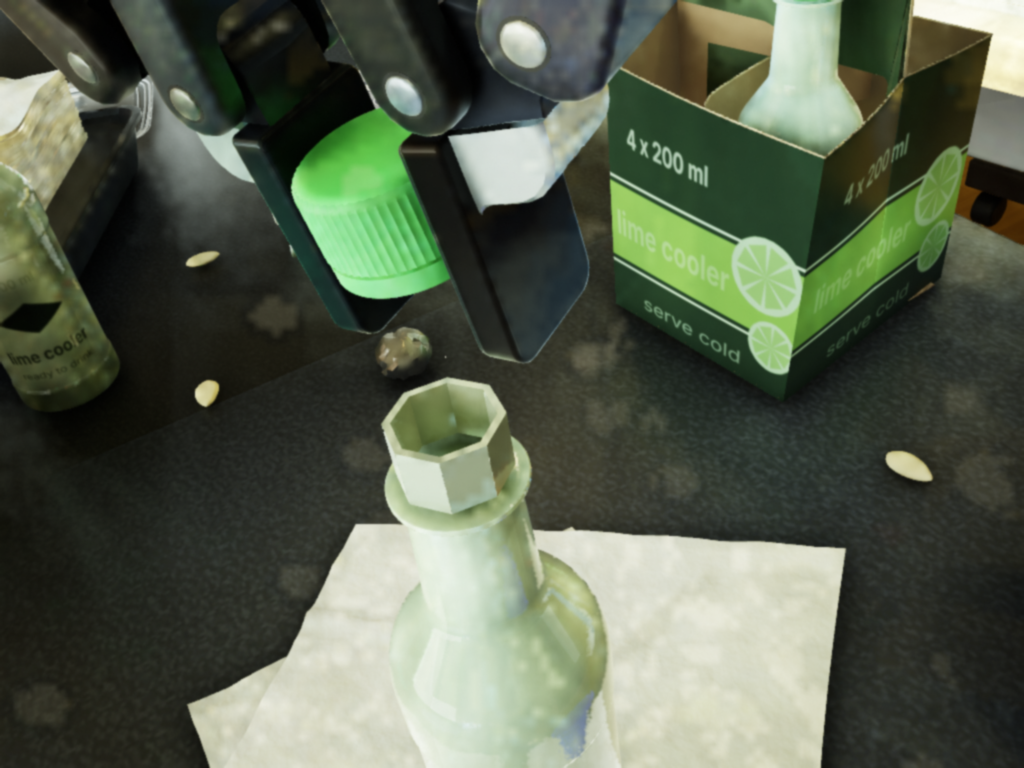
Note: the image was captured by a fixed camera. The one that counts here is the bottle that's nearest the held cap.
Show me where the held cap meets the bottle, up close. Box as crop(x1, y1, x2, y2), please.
crop(150, 0, 720, 570)
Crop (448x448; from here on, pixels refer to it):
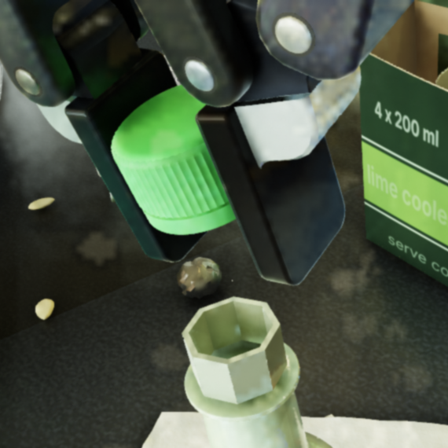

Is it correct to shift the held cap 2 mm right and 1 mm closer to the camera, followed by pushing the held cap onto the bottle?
Not yet. That move goes the wrong way. Tilt the held cap's top 11.5° right, pivoting on its lower end. Shift the held cap 2 mm left and 1 mm closer to the camera. Then guide it straight on.
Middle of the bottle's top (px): [230, 328]
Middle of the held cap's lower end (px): [211, 188]
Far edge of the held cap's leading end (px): [203, 154]
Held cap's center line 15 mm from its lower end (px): [179, 119]
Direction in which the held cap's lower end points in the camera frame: [0.31, 0.69, 0.65]
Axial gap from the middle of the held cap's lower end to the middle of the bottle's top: 34 mm
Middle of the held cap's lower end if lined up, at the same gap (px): [199, 194]
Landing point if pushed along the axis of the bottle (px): [240, 322]
